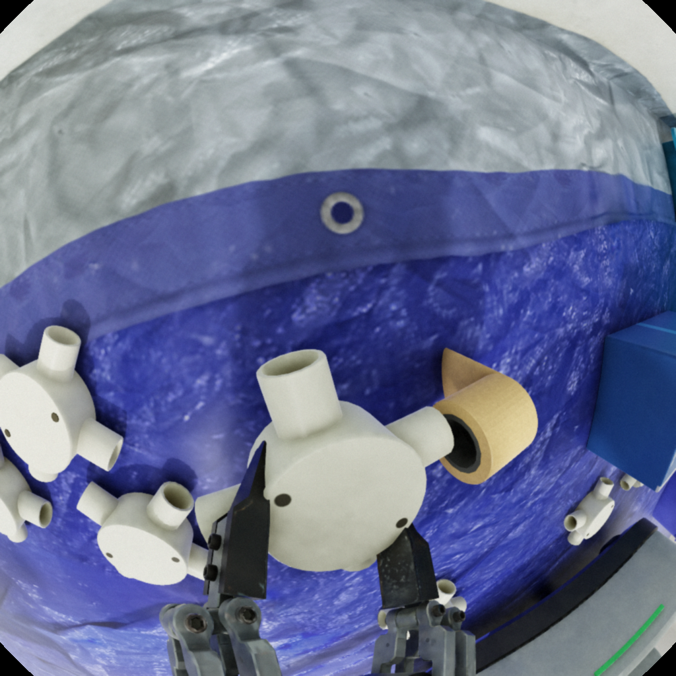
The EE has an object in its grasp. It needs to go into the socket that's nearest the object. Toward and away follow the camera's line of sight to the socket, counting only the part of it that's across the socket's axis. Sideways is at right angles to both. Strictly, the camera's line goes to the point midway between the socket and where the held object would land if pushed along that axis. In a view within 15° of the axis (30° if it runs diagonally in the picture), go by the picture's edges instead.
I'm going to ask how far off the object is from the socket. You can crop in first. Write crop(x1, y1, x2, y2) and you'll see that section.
crop(210, 290, 490, 570)
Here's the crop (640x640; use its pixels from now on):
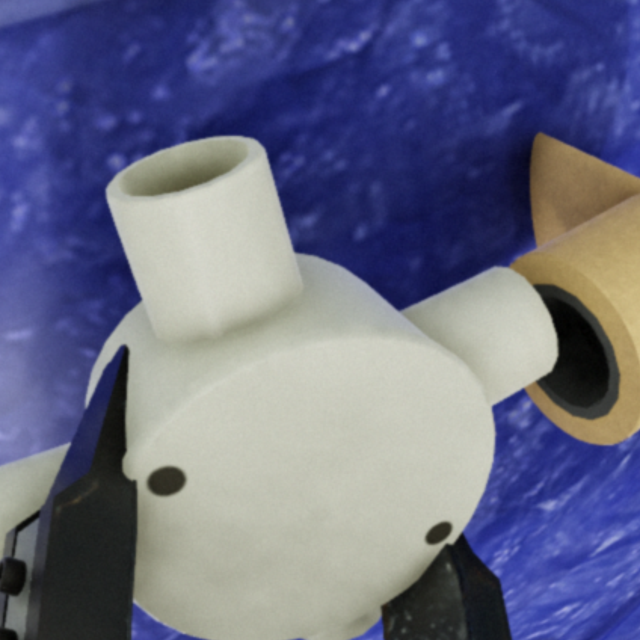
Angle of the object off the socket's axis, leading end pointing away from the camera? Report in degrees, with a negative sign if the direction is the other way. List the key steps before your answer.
Leading end at (521, 320)
50 mm back along its center line: (296, 429)
If it were straight, that would be at (301, 429)
The difference has a component of 5.2 px further from the camera
At about 1.22 px/mm, that's 5.2 / 1.22 = 4.3 mm
Its tail end leans asin(4.3 / 50) = 5° that way, so its leading end points nearer to the camera
So: -5
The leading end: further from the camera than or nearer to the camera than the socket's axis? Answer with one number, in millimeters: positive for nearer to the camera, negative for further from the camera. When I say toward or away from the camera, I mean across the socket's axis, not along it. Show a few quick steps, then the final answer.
Leading end at (521, 320), socket at (564, 353)
Gap along the axis ≈ 4.2 mm
Pushed straight in, it lands at (536, 311)
Its miss has a component of 3.8 px further from the camera
Scale that way ≈ 2.69 px/mm
Offset = 3.8 / 2.69 = 1.4 mm
So: -1.4
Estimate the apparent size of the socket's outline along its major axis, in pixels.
122
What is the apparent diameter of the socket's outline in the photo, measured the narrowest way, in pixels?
69
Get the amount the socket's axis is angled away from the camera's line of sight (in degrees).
57
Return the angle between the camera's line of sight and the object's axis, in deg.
63
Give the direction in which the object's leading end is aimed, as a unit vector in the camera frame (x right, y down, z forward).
[0.91, -0.31, 0.28]
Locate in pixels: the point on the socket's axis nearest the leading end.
(549, 362)
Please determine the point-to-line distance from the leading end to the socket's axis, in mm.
10.6
